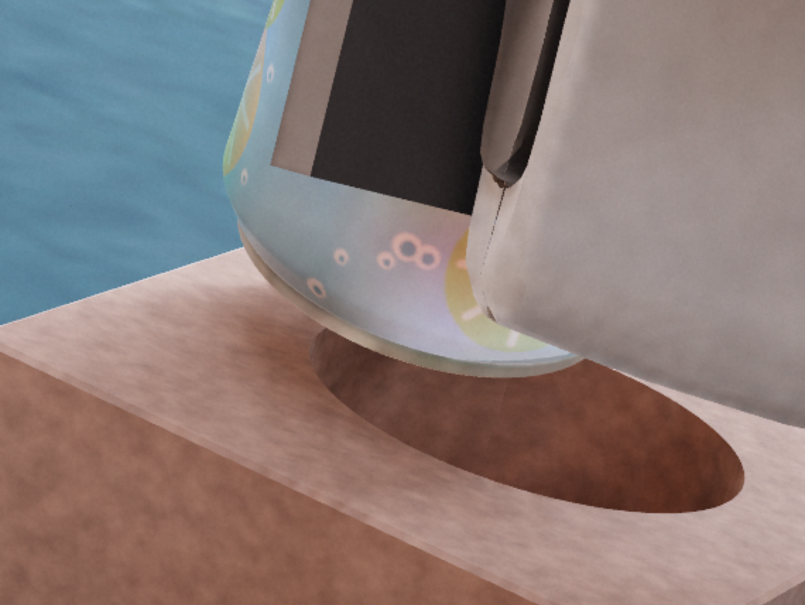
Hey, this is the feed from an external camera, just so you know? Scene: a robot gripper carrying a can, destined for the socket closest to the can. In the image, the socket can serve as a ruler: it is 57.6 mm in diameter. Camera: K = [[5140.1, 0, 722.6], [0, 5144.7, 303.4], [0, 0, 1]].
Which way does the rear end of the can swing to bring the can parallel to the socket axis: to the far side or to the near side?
far side
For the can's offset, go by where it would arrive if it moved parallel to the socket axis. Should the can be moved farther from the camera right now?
Yes
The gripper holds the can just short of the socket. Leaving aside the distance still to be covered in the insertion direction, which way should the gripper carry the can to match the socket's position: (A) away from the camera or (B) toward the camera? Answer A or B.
A
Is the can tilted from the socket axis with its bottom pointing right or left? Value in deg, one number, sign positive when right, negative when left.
-2
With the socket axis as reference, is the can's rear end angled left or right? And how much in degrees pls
right, 2 deg
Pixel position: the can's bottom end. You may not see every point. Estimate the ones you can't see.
[423, 268]
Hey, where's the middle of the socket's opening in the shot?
[528, 412]
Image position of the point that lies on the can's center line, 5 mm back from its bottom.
[435, 234]
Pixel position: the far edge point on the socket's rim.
[546, 344]
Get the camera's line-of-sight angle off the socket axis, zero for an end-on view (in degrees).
72 deg
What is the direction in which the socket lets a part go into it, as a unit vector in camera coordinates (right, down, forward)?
[-0.31, 0.91, 0.29]
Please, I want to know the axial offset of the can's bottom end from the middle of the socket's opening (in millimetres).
14 mm
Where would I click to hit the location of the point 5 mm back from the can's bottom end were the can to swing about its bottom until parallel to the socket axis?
[435, 231]
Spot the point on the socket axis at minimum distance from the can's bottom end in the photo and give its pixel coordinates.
[562, 306]
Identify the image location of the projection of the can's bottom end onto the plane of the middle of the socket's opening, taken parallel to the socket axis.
[389, 374]
